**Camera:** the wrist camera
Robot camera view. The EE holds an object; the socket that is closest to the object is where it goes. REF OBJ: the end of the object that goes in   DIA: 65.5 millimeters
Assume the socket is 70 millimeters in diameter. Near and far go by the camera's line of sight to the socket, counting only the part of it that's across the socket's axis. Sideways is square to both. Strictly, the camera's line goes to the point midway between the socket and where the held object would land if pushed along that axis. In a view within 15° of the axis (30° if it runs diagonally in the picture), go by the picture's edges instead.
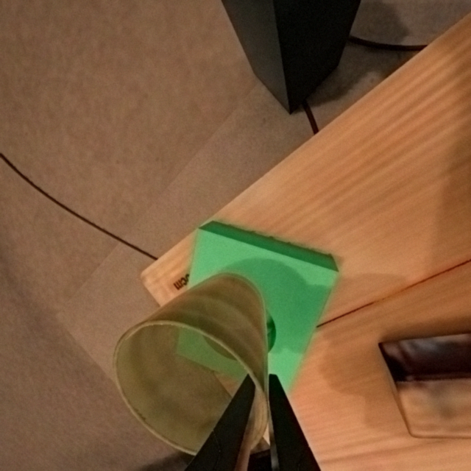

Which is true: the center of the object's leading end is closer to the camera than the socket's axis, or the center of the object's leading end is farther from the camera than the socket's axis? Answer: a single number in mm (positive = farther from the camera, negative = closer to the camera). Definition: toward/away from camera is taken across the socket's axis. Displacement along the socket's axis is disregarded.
-25.8
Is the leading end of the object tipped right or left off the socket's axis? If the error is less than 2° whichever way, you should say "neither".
neither
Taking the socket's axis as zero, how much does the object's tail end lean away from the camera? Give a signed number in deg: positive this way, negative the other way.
0
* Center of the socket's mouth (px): x=235, y=327
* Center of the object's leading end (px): x=231, y=301
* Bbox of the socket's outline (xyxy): [198, 291, 276, 361]
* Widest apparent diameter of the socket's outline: 82 px
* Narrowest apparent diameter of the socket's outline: 65 px
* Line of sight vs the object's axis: 36°
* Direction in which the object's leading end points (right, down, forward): [0.27, -0.26, 0.93]
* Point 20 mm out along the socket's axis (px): x=228, y=344
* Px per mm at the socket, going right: 1.2
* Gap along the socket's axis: 4.7 mm
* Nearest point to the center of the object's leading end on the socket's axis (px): x=233, y=331
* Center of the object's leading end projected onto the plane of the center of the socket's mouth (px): x=233, y=298
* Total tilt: 0°
